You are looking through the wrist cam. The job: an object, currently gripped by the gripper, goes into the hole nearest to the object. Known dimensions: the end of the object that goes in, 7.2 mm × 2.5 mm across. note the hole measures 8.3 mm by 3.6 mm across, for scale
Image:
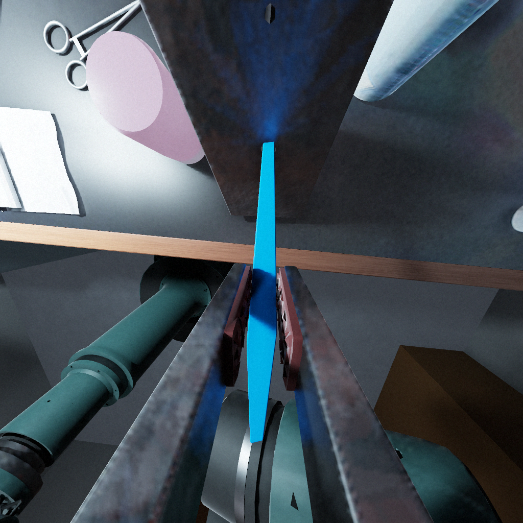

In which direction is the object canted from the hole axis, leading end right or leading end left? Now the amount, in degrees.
Left, 1°
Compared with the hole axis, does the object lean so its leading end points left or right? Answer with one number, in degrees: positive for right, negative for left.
-1
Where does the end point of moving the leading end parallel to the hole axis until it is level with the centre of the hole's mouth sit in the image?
[268, 140]
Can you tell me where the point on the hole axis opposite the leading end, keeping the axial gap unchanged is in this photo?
[268, 151]
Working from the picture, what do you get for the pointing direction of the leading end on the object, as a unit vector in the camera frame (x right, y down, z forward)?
[0.04, -0.99, 0.13]
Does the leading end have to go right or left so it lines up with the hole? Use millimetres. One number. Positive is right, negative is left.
-0.1
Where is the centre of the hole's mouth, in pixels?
[268, 149]
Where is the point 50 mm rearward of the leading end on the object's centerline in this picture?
[265, 234]
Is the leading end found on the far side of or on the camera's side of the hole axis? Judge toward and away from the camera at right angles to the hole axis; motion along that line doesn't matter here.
Camera's side
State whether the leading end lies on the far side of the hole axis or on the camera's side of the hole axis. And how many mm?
Camera's side, 5.0 mm
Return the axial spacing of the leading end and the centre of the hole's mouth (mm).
1.6 mm
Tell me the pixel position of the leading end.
[268, 143]
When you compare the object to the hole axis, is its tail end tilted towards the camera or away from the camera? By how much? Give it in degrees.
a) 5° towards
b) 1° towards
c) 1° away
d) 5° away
d
